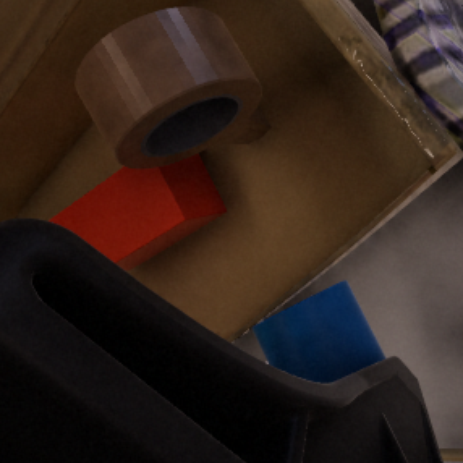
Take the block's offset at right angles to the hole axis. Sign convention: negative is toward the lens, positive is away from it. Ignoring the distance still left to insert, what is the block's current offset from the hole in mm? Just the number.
-9
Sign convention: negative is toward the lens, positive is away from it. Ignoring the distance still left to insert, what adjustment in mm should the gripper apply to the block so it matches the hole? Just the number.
9
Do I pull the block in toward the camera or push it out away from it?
Push it out away from the camera, 9 mm.
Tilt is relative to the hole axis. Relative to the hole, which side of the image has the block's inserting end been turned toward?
Right
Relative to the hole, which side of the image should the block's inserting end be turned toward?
Left
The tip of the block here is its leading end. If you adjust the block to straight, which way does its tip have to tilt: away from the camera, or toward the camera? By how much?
Toward the camera, 3 degrees
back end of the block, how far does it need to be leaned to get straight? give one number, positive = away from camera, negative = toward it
+3°
